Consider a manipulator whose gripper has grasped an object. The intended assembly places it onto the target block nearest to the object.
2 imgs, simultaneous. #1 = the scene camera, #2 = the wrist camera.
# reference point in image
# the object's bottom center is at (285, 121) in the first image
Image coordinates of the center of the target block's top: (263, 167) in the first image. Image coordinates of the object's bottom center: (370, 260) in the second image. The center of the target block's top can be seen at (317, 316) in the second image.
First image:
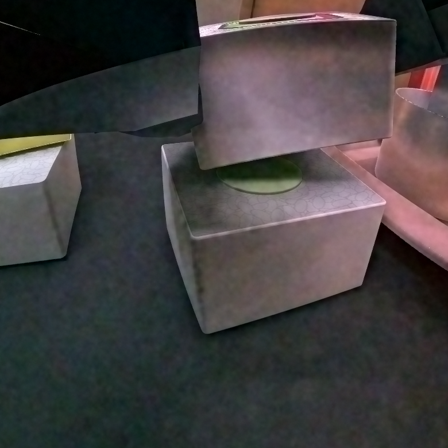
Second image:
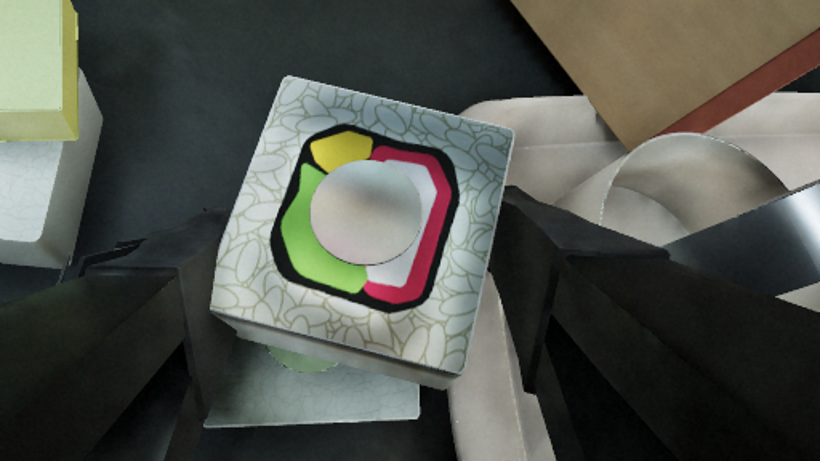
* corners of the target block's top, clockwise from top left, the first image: (159, 141), (303, 132), (390, 199), (190, 236)
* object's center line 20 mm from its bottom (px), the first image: (278, 34)
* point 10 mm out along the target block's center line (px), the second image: (325, 307)
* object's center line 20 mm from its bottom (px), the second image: (367, 220)
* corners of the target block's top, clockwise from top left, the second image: (212, 213), (414, 224), (422, 419), (199, 429)
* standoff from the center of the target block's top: 6.5 mm
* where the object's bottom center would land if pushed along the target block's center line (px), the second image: (362, 268)
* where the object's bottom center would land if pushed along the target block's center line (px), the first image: (281, 147)

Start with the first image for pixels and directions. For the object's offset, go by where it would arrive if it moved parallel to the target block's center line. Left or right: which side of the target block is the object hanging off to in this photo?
right

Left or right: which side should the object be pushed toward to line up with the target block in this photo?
left

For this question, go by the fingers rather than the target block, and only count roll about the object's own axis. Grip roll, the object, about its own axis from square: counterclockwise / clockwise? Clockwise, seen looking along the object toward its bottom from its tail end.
clockwise

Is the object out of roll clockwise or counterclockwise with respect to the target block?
clockwise

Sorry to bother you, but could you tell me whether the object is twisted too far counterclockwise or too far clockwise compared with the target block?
Clockwise

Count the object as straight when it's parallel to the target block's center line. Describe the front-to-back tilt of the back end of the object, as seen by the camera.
Leaning toward the camera

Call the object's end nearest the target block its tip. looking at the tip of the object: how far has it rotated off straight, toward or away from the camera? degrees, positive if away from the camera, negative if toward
+3°

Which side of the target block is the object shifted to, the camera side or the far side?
The far side, 12.0 mm.

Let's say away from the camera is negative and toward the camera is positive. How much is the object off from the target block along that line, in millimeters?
-12.0 mm

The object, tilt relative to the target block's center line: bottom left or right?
right

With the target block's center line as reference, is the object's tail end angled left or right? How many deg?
left, 13 degrees

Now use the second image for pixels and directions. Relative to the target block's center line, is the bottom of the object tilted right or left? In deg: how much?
right, 13 degrees
